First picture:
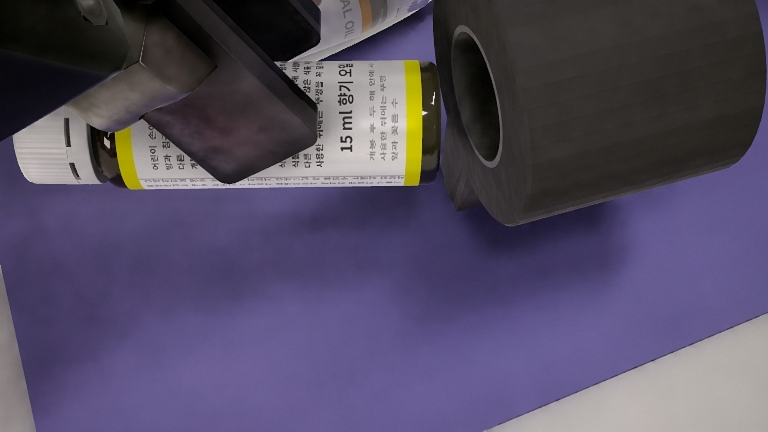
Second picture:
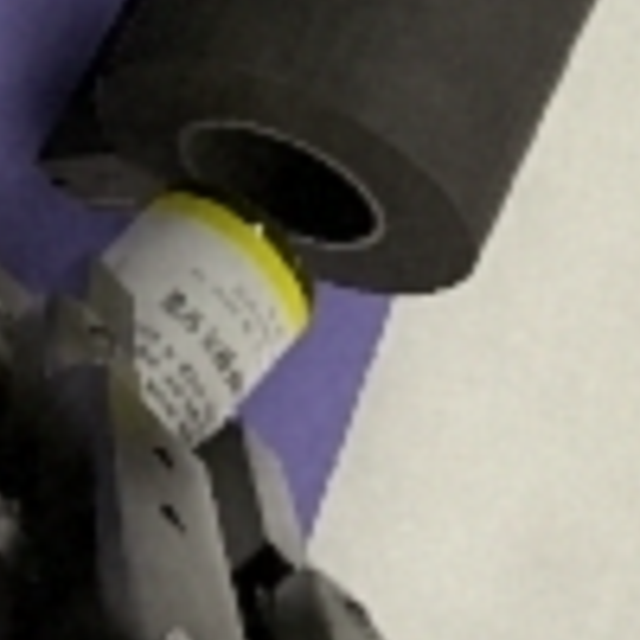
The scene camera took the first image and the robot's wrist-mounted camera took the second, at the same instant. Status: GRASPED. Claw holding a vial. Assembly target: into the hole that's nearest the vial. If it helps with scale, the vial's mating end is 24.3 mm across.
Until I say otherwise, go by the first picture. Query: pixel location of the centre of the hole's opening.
[475, 97]

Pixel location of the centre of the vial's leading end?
[436, 123]

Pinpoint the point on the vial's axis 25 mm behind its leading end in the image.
[306, 123]

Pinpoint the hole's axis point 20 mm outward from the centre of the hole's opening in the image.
[375, 121]

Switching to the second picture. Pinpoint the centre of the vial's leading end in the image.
[242, 249]

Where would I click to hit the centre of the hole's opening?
[279, 186]

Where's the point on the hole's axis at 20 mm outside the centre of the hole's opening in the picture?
[209, 325]

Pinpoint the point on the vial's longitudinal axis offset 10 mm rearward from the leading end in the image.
[193, 303]

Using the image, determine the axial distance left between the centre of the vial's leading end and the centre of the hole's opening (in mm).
8

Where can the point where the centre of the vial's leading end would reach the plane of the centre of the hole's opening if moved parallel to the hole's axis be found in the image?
[270, 195]

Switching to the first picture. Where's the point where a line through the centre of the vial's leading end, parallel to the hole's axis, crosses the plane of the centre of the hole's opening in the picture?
[475, 113]

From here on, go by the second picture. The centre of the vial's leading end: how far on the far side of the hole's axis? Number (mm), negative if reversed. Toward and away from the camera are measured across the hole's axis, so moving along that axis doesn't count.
4

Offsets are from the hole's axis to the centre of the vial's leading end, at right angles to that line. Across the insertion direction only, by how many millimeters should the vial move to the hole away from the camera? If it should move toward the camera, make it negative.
-4 mm

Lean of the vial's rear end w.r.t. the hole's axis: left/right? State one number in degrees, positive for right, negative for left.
-13

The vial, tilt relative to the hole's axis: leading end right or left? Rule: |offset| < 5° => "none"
right

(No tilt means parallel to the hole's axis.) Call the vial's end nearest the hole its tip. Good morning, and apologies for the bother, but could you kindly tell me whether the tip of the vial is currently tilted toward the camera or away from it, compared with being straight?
Away

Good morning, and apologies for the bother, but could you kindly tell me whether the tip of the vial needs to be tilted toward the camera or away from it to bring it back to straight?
Toward

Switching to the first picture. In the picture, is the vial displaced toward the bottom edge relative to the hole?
Yes

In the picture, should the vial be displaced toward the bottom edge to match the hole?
No
